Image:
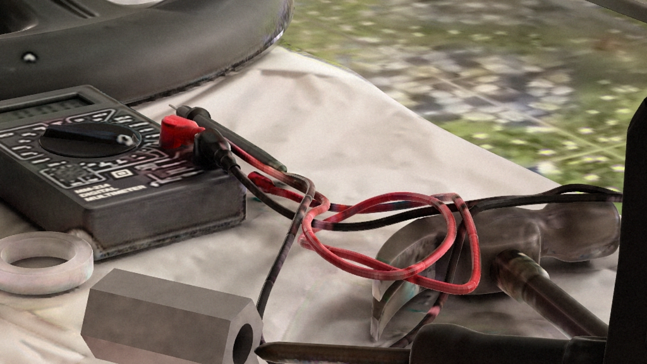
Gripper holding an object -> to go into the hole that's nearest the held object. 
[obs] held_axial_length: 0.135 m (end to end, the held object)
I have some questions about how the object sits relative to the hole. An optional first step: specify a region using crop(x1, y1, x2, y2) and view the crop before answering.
crop(170, 204, 330, 364)
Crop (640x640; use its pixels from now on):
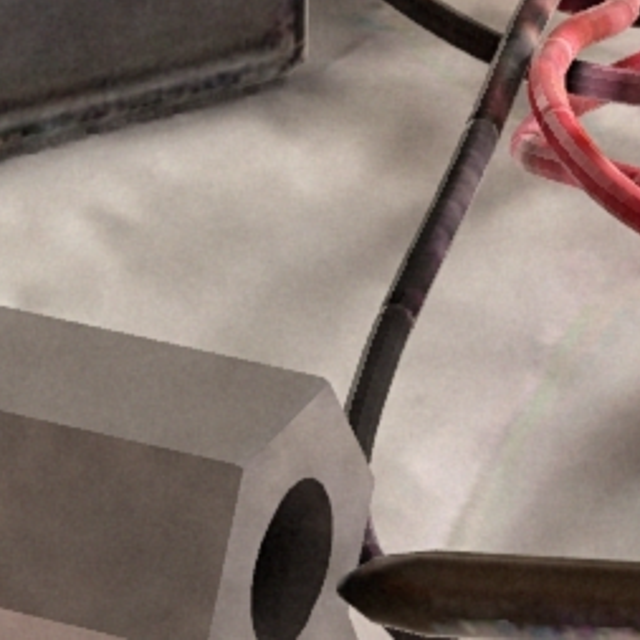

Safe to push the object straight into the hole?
No. Swing the object's rear end 8° toward the bottom of the picture and 5° to the far side, pivoting on its leading end. Move the object 6 mm to the near side. Then slide it straight in.
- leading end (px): (341, 586)
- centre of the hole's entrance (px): (292, 565)
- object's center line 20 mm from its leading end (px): (596, 606)
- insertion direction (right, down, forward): [-0.91, -0.17, 0.38]
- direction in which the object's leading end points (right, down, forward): [-0.89, -0.02, 0.45]
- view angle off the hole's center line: 66°
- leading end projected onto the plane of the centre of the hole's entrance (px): (321, 582)
